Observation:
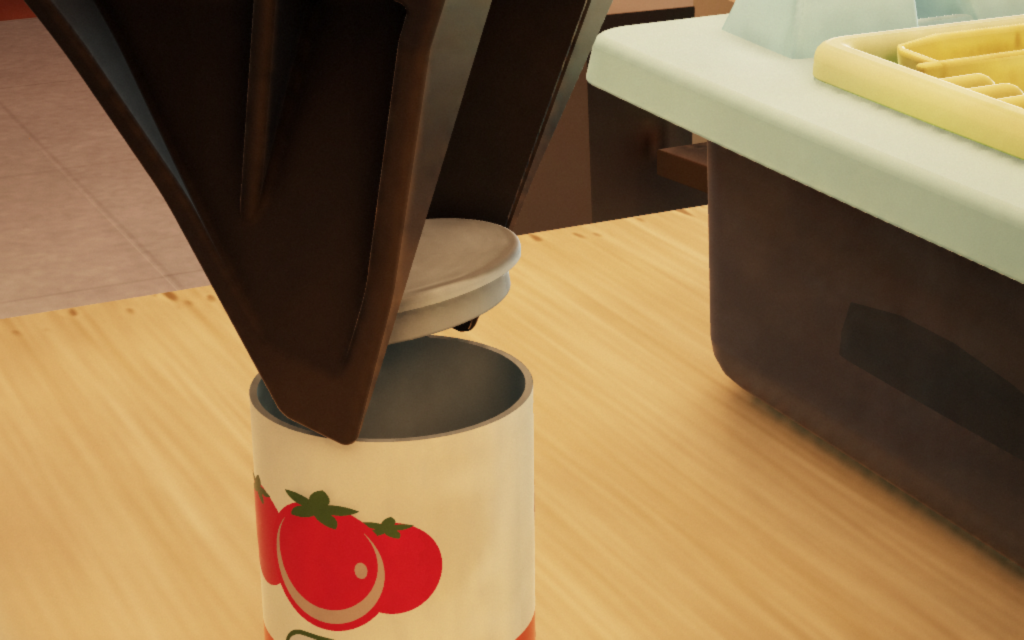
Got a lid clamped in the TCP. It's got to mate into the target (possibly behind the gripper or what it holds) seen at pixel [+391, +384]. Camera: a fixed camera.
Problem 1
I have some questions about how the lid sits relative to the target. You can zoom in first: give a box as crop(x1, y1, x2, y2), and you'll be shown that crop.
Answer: crop(110, 70, 680, 640)
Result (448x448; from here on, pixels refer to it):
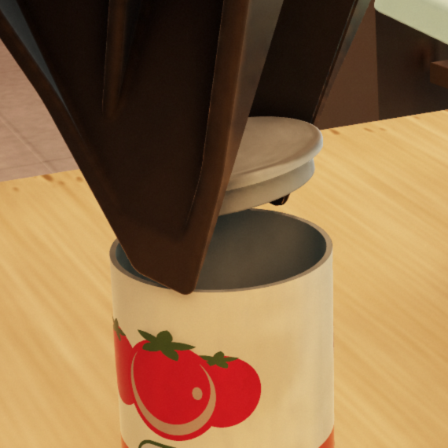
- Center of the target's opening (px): [221, 247]
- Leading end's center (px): [211, 185]
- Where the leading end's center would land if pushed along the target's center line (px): [213, 243]

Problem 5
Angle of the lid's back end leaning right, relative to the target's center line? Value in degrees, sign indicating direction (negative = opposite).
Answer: -8

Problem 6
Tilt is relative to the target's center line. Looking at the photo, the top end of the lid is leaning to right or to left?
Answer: left

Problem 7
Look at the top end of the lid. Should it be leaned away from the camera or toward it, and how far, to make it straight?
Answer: Toward the camera, 3 degrees

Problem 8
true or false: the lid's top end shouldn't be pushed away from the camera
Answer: true

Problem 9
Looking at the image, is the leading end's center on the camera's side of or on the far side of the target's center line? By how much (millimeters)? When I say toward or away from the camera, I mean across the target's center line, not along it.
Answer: 2 mm to the far side

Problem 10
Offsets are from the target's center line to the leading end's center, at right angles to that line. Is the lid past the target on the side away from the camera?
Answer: Yes
